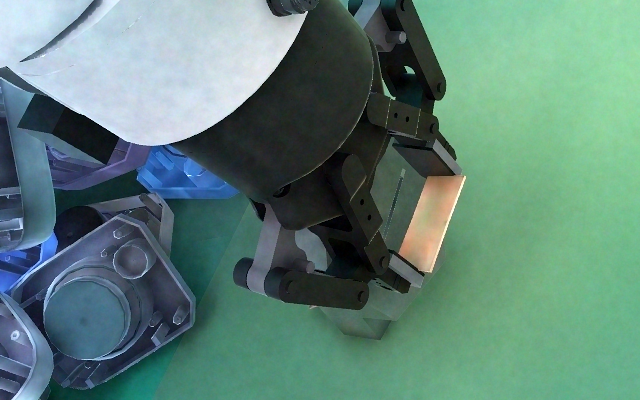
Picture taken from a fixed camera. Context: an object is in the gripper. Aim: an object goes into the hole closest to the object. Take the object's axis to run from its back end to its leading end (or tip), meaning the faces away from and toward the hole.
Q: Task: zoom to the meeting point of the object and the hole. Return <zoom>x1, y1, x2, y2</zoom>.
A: <zoom>330, 150, 500, 320</zoom>
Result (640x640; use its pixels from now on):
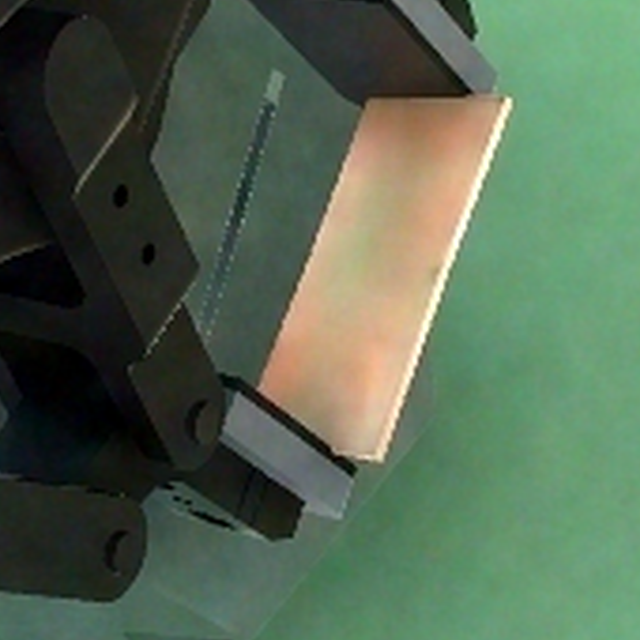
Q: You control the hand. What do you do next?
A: Tilt the object's back end 3° up in the image and 7° away from the camera, pivoting on its leading end. Shift the object 4.2 mm away from the camera. Then push it straight in.
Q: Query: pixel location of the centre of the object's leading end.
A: (307, 263)
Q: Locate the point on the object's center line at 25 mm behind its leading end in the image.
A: (442, 268)
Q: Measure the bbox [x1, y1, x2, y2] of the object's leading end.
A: [238, 98, 373, 436]
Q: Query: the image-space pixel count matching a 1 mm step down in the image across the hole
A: 7.1
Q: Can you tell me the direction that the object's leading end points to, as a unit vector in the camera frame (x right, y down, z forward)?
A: [-0.58, 0.00, 0.82]
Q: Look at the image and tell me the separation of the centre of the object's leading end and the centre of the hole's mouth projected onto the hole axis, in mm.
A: 19.0 mm
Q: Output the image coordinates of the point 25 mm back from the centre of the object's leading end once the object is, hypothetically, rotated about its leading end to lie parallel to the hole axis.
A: (458, 257)
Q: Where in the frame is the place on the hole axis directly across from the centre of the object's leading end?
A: (327, 259)
